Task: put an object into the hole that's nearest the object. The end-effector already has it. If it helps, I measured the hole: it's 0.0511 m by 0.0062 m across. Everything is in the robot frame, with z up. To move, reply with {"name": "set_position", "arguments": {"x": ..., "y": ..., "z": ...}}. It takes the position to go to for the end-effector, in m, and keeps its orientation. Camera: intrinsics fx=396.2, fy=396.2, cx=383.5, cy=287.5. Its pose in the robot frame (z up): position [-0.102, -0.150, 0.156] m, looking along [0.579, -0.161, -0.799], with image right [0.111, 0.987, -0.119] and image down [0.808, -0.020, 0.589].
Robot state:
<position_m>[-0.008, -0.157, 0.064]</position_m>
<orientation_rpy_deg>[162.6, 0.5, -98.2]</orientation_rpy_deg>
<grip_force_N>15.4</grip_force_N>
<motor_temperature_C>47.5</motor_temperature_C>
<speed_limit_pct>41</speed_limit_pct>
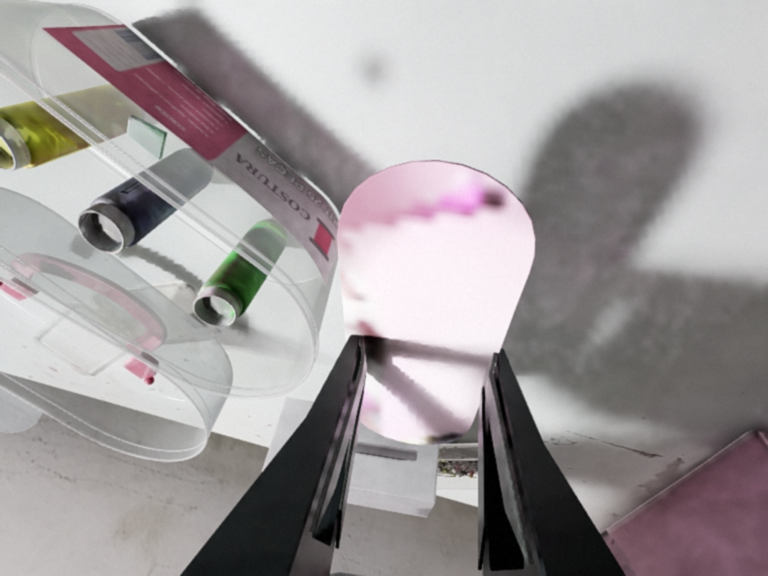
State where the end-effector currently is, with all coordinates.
[-0.008, -0.157, 0.064]
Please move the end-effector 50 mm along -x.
{"name": "set_position", "arguments": {"x": -0.058, "y": -0.157, "z": 0.064}}
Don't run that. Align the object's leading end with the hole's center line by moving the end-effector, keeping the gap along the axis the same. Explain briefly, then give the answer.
Now at [-0.008, -0.157, 0.064]
Move by [-0.004, -0.018, -0.003]
x: -0.008 - 0.004 = -0.012
y: -0.157 - 0.018 = -0.175
z: 0.064 - 0.003 = 0.061
Answer: {"name": "set_position", "arguments": {"x": -0.012, "y": -0.175, "z": 0.061}}
